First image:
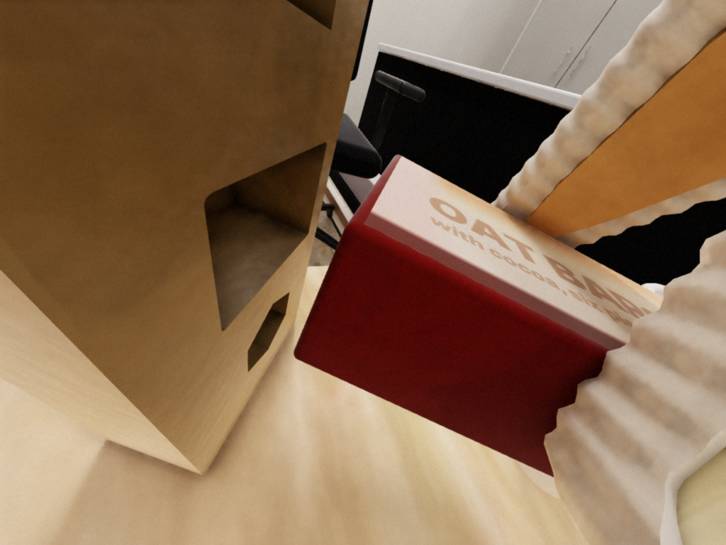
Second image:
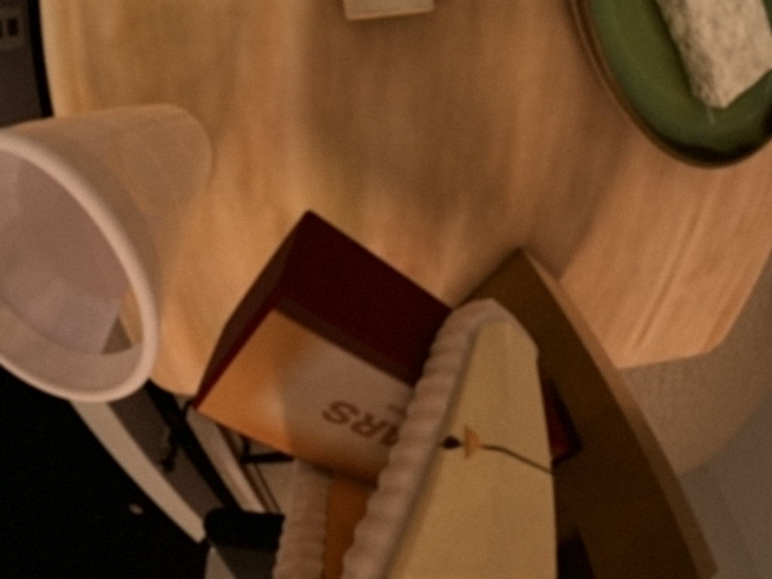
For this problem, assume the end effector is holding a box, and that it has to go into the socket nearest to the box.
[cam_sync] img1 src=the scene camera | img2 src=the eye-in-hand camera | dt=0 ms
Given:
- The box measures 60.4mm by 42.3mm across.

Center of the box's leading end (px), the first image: x=351, y=239
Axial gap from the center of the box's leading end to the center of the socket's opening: 2.37 cm
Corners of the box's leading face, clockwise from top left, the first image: x=396, y=152, x=352, y=244, x=289, y=358, x=344, y=223
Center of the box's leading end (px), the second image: x=498, y=443
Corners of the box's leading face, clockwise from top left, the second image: x=443, y=437, x=539, y=370, x=571, y=449, x=454, y=512
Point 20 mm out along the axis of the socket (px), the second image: x=492, y=435
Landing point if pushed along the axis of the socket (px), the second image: x=528, y=453
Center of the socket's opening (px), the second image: x=517, y=444
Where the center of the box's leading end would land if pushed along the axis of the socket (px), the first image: x=277, y=208

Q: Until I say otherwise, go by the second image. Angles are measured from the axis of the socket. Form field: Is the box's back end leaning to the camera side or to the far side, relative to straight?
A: The back end leans 2° to the far side.

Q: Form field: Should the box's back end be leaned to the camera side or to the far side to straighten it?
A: The back end should be leaned 2° to the camera side.

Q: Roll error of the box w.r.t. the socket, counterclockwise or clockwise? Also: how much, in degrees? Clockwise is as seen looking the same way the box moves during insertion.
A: Clockwise, 1 degree
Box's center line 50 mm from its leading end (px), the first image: x=493, y=311

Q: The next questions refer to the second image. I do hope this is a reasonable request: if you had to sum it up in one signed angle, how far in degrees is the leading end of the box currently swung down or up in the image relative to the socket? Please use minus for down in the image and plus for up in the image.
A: -3°

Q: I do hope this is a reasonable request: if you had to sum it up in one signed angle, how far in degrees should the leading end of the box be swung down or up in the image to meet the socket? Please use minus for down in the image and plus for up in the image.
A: +3°
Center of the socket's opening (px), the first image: x=281, y=224
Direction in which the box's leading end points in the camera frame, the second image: [0.77, 0.51, 0.38]
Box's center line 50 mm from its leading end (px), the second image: x=414, y=403
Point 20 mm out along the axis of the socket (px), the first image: x=337, y=248

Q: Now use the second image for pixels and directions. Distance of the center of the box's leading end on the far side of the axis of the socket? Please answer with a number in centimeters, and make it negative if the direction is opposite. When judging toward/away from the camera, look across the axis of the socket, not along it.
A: -0.85

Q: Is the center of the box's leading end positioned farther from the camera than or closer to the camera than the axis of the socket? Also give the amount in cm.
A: Closer, 0.85 cm

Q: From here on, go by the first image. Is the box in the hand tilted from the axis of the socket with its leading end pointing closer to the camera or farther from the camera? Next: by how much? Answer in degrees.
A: Closer, 1 degree
